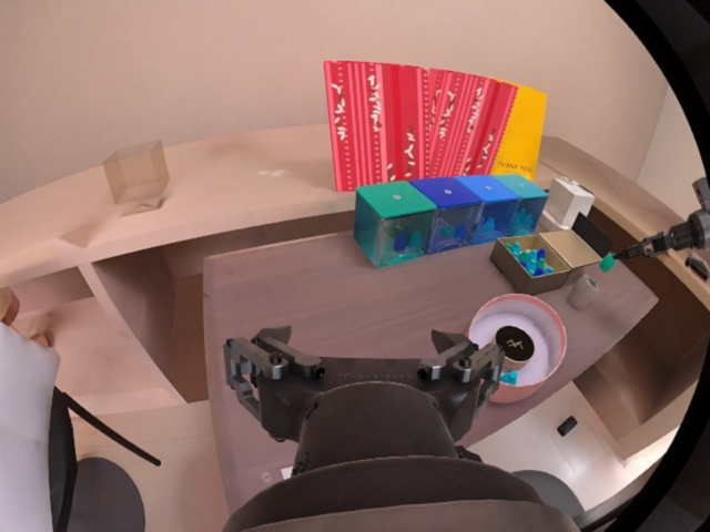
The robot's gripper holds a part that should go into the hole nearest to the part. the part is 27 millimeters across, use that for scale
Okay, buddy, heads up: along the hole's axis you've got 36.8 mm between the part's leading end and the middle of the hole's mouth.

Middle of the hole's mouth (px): (591, 282)
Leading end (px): (602, 268)
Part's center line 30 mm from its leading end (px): (611, 258)
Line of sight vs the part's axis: 78°
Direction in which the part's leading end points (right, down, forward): [-0.36, 0.65, 0.67]
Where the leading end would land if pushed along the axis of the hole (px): (590, 280)
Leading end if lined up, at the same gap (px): (603, 270)
